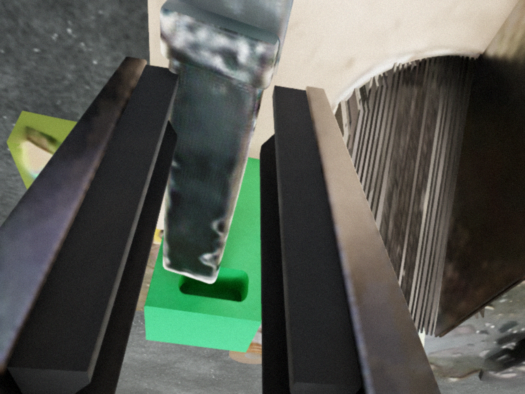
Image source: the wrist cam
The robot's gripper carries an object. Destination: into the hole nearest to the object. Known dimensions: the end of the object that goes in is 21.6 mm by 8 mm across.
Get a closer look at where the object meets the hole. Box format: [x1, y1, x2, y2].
[60, 80, 300, 320]
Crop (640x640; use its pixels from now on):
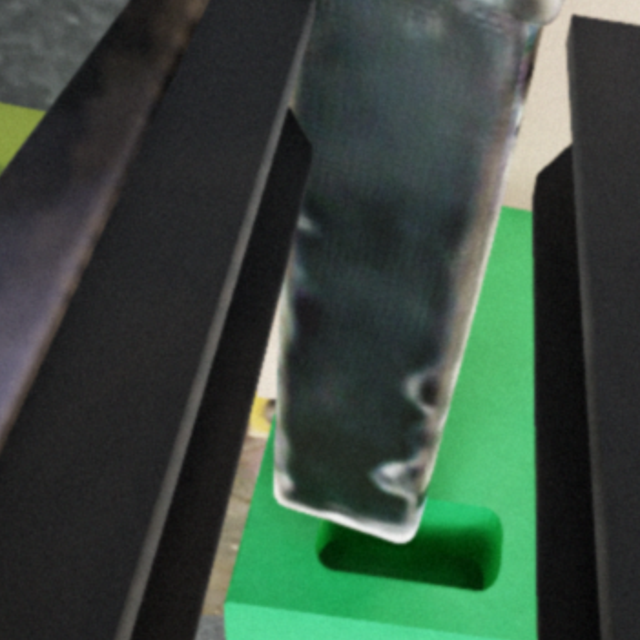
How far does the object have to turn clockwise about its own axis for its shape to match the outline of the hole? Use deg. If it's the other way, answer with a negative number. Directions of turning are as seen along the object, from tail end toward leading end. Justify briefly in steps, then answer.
Across its leading end, its midline runs from (280, 486) to (416, 530)
Matched to the hole, that would run from (276, 497) to (419, 518)
So it's rolled about 10° clockwise
Final answer: -10
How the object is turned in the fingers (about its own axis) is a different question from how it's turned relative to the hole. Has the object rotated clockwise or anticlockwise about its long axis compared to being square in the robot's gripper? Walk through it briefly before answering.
Across its leading end, its midline runs from (280, 486) to (416, 530)
Square in the fingers, that would run from (276, 500) to (420, 515)
So it's rolled about 13° clockwise
Final answer: clockwise
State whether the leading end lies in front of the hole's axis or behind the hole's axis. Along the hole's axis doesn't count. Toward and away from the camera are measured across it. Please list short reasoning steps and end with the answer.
Leading end at (348, 508), hole at (411, 537)
Gap along the axis ≈ 2.4 mm
Pushed straight in, it lands at (347, 516)
Its miss has a component of 11.2 px away from the viewer
Scale that way ≈ 6.13 px/mm
Offset = 11.2 / 6.13 = 1.8 mm
Final answer: behind
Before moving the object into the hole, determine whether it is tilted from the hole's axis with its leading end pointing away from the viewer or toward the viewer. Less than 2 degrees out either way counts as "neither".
neither
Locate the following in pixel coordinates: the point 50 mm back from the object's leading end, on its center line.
(378, 284)
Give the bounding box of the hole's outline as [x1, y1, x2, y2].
[315, 486, 502, 590]
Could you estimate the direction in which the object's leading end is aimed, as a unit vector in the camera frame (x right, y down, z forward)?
[-0.20, 0.64, 0.75]
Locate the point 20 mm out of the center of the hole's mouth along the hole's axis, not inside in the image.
(427, 469)
